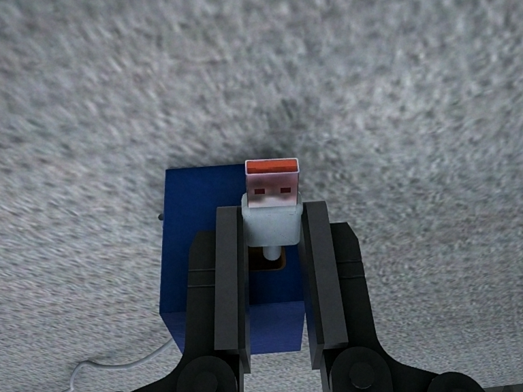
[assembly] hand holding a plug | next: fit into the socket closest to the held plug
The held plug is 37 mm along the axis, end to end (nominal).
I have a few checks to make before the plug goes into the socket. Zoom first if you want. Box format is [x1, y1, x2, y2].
[200, 150, 350, 300]
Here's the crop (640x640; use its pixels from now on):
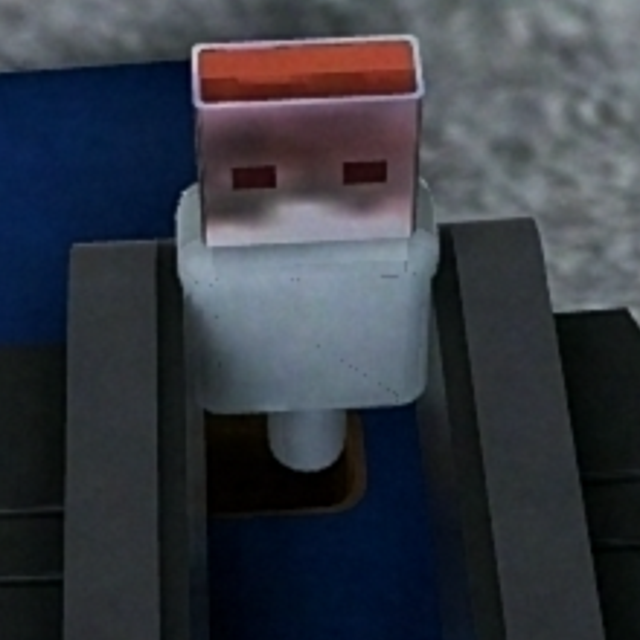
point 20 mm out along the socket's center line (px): (221, 310)
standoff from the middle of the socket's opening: 2.7 mm

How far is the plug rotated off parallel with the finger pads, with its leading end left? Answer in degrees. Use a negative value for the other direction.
1
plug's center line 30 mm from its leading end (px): (306, 153)
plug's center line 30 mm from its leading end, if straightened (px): (300, 192)
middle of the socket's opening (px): (235, 460)
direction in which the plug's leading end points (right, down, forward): [0.02, 0.62, 0.78]

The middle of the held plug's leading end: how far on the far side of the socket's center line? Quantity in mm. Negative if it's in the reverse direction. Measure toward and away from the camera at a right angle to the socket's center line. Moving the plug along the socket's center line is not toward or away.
-0.3

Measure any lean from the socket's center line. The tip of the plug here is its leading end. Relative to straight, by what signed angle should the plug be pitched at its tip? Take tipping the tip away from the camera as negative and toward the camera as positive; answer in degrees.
-5°

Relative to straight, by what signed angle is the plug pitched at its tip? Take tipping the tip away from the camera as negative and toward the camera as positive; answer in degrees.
+5°
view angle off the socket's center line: 26°
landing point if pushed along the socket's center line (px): (307, 459)

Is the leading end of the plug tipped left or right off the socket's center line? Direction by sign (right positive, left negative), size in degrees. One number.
-1
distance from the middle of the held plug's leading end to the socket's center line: 4.8 mm
